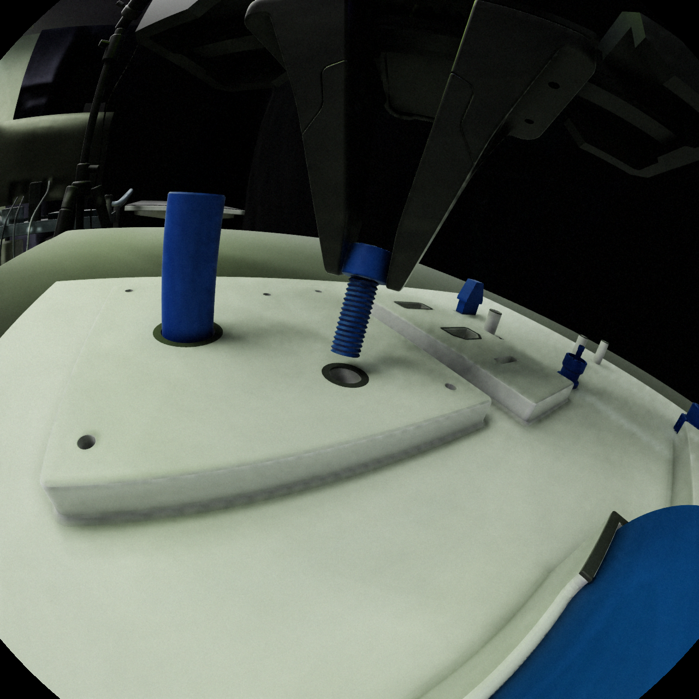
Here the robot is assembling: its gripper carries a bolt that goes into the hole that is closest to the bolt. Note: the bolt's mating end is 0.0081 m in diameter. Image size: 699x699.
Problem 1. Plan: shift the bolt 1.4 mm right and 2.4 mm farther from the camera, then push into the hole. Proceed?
No. That move goes the wrong way. Swing the bolt's tail end 2.1° left and 16.1° closer to the camera, pivoting on its bottom. Shift the bolt 1.4 mm right and 2.4 mm closer to the camera. Then push it straight in.
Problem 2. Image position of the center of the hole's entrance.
(345, 374)
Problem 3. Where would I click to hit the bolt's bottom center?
(344, 353)
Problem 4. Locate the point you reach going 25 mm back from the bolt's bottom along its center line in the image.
(369, 261)
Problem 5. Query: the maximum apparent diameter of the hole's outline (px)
33 px
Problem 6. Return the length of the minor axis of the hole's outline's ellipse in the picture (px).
16 px
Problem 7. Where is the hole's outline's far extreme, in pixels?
(347, 367)
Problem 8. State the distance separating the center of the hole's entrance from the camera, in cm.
8.3 cm
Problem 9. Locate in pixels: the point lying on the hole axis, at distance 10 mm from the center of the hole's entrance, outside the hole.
(353, 340)
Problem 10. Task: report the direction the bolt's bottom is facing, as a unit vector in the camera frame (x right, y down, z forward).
[-0.25, 0.96, 0.13]
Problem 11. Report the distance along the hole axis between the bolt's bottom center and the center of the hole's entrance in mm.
4.8 mm
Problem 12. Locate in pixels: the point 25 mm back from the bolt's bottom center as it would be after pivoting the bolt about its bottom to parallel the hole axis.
(365, 260)
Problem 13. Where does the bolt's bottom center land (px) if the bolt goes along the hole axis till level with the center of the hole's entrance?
(341, 369)
